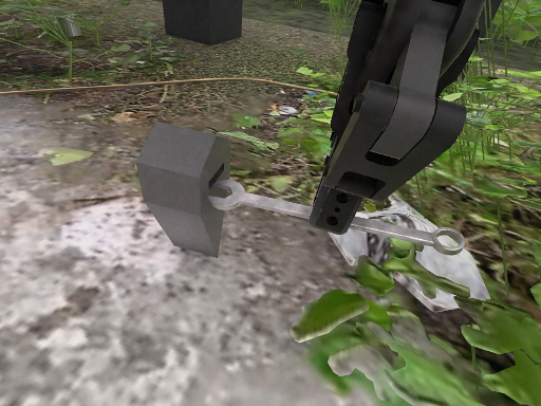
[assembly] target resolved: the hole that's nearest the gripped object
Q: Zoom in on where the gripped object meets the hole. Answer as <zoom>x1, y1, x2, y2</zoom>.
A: <zoom>180, 100, 360, 280</zoom>
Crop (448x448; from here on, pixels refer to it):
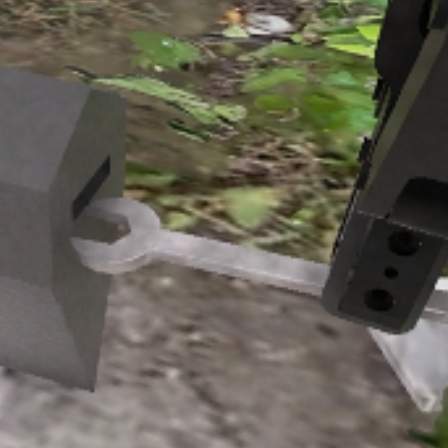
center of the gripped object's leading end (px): (77, 225)
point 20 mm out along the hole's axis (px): (163, 205)
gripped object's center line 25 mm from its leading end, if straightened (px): (172, 249)
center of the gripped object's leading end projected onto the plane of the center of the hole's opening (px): (70, 223)
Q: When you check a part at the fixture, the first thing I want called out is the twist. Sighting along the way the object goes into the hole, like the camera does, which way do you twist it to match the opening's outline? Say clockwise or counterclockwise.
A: clockwise
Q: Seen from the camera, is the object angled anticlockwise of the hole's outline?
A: Yes
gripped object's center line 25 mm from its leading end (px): (172, 246)
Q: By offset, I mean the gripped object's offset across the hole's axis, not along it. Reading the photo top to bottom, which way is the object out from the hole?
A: Toward the bottom
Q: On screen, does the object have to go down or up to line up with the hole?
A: Up
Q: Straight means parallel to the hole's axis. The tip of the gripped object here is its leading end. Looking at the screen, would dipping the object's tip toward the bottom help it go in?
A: No
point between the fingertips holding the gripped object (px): (377, 269)
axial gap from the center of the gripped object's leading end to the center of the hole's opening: 2 mm
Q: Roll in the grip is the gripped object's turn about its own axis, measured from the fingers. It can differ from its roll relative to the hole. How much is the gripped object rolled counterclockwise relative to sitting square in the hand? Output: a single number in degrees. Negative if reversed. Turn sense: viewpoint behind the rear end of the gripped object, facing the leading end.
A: 8
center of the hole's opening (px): (92, 187)
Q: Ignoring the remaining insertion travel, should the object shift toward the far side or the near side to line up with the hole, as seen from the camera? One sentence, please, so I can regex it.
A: It should shift toward the far side.
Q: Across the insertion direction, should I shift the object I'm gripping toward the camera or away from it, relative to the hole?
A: I should shift it away from the camera.
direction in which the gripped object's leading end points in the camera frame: [-0.97, -0.21, 0.15]
